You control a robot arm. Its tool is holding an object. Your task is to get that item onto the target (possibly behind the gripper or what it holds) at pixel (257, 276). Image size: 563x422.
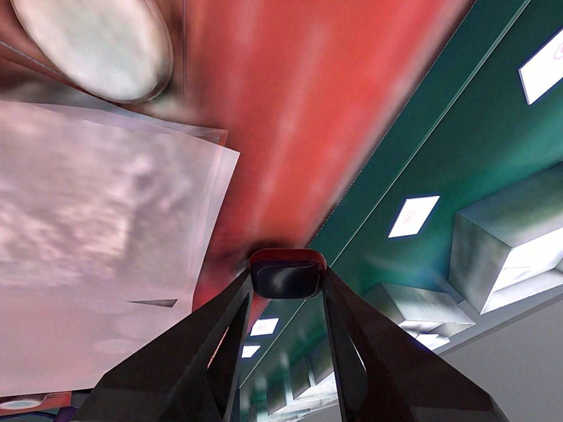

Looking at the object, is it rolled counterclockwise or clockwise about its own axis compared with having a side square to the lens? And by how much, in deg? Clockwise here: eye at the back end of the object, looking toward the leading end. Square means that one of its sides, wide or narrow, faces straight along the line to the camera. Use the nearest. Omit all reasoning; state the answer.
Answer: 0°
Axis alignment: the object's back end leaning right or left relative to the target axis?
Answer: Left
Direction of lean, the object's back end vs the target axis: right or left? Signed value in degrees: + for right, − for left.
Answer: -11
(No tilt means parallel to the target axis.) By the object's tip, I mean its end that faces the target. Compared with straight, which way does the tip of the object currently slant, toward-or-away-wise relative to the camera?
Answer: Away from the camera
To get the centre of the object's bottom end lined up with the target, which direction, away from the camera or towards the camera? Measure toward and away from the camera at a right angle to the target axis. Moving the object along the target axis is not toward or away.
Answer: Away
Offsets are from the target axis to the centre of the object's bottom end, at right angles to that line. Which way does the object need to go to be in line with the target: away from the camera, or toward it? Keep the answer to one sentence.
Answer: It needs to go away from the camera.
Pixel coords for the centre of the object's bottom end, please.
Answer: (287, 266)
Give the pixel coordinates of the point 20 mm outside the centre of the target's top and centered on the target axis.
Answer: (259, 305)
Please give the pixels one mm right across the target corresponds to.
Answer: 1.5
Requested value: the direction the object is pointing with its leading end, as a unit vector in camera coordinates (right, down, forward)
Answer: [0.02, -0.58, 0.81]
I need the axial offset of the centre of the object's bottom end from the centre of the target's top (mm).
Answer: 7 mm
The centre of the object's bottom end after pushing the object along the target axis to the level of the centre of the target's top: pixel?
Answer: (285, 257)
